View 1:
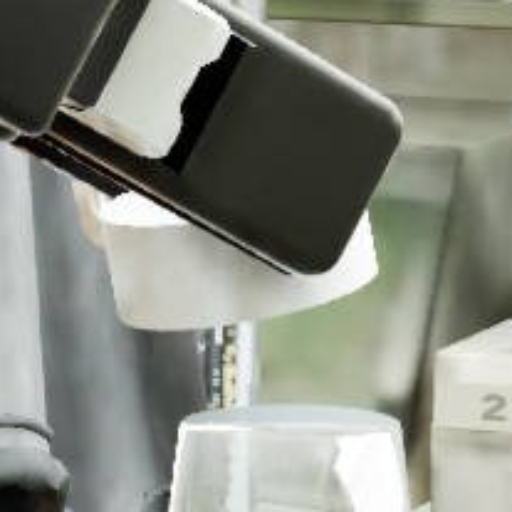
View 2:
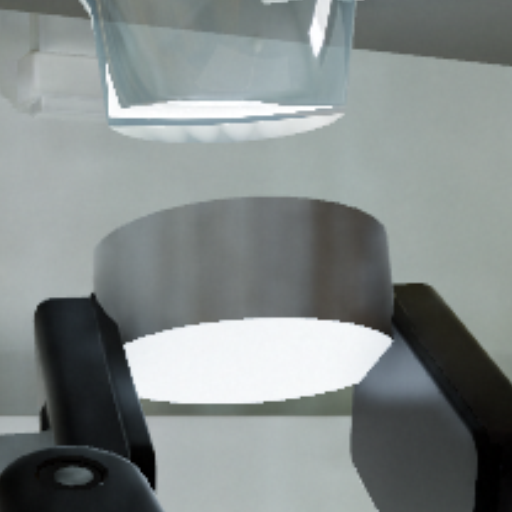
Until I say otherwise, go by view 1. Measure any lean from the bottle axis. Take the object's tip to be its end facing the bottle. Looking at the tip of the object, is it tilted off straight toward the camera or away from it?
Away

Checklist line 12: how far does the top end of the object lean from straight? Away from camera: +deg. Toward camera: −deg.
-4°

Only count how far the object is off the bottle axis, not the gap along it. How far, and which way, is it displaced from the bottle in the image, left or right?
4.9 mm left

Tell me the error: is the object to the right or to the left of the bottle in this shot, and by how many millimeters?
To the left, 4.9 millimeters

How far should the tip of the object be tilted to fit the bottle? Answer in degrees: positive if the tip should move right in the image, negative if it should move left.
-11°

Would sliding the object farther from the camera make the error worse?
No
